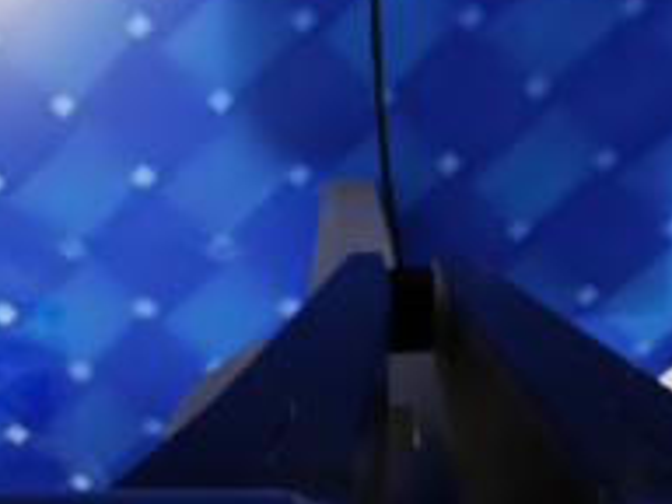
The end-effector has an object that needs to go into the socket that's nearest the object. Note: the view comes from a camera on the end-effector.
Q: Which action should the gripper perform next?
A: Tilt the object's rear end 3° left and 8° away from the camera, pivoting on its leading end. Turn it 2° clockwise, as seen from its rear end. Shift the object 0.6 cm left and 0.2 cm towards the camera. Then push it straight in.
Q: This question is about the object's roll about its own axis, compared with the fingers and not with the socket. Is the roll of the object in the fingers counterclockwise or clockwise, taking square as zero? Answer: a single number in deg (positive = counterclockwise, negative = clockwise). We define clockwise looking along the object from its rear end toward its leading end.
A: 3
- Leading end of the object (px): (406, 345)
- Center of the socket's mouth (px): (366, 429)
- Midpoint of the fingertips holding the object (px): (398, 294)
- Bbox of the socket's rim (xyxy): [315, 405, 419, 454]
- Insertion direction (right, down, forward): [0.07, 0.94, 0.34]
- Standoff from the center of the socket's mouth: 1.1 cm
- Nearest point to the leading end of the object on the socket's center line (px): (361, 357)
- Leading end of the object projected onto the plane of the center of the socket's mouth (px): (409, 417)
